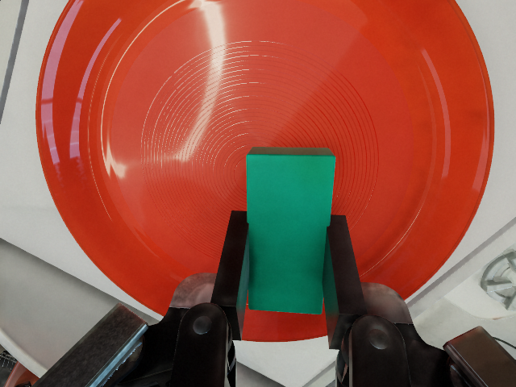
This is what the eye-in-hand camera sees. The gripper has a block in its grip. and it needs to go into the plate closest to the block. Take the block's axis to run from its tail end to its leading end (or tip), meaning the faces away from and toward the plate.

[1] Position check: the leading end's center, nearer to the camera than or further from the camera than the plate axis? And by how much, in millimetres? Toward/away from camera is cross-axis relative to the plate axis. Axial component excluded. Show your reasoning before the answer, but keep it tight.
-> Leading end at (287, 224), plate at (250, 190)
Gap along the axis ≈ 12.7 mm
Pushed straight in, it lands at (287, 209)
Its miss has a component of 14.9 px further from the camera
Scale that way ≈ 2.11 px/mm
Offset = 14.9 / 2.11 = 7.1 mm
Answer: further, 7.1 mm

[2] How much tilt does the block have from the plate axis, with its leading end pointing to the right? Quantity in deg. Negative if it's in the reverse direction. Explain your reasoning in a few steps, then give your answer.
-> Leading end at (287, 224)
10 mm back along its center line: (287, 235)
If it were straight, that would be at (287, 237)
The difference has a component of 0.6 px to the left
At about 2.79 px/mm, that's 0.6 / 2.79 = 0.2 mm
Its tail end leans asin(0.2 / 10) = 1° that way, so its leading end points to the right
Answer: 1

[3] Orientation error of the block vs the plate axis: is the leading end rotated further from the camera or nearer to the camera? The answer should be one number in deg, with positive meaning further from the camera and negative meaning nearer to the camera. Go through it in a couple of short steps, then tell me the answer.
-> If it were straight, the block would be seen about 30° from end-on
It's seen about 25° from end-on
Its tail end leans 30 - 25 = 5° nearer to the camera, so its leading end points further from the camera
Answer: 5
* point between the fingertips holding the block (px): (287, 229)
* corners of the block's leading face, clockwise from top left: (251, 146), (330, 147), (318, 290), (252, 286)
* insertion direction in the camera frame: [0.08, -0.40, 0.91]
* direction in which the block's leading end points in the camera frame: [0.10, -0.33, 0.94]
